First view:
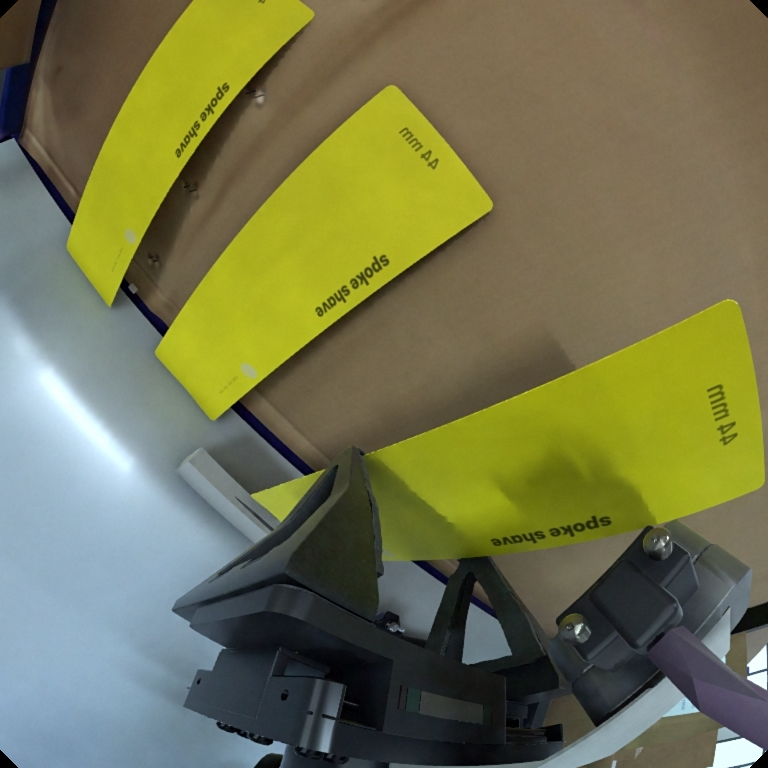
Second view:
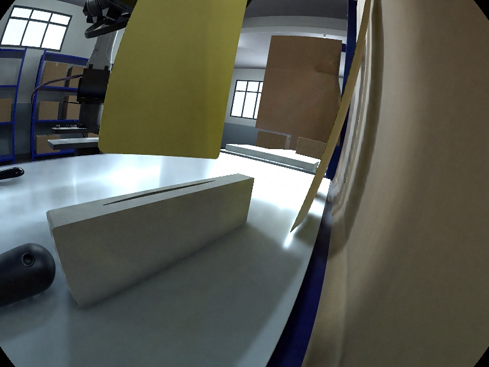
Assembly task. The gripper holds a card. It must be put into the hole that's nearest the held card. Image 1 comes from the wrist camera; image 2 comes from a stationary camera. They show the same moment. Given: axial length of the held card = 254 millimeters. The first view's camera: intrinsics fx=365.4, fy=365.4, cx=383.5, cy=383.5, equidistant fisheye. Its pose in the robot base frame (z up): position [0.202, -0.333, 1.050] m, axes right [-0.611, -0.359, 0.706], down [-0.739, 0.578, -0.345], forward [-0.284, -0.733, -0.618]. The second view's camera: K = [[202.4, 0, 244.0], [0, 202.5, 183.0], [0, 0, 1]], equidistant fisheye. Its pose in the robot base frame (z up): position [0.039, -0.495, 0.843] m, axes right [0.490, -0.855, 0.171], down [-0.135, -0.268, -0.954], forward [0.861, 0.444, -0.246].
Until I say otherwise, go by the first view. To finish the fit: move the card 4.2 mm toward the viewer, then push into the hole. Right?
No. Swing the card's rear end 6 degrees away from the viewer, pivoting on its leading end. Then make that move, and push it straight in.
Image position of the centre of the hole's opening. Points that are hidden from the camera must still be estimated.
(273, 530)
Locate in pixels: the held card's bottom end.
(290, 530)
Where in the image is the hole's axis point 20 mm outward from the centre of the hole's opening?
(287, 530)
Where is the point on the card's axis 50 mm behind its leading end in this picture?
(327, 526)
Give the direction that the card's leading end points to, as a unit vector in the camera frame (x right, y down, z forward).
[-0.63, 0.37, 0.69]
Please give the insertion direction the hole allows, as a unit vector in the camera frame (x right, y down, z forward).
[-0.71, 0.35, 0.62]
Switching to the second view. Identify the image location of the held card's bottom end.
(171, 156)
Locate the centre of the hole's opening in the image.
(170, 189)
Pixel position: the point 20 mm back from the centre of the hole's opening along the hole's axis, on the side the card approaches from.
(174, 150)
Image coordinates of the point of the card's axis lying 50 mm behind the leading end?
(190, 57)
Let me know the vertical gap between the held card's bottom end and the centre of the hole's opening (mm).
17.8 mm
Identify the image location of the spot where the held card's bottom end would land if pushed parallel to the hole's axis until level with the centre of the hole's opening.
(169, 192)
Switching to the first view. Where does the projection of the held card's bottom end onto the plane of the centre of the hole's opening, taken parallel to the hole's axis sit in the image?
(278, 530)
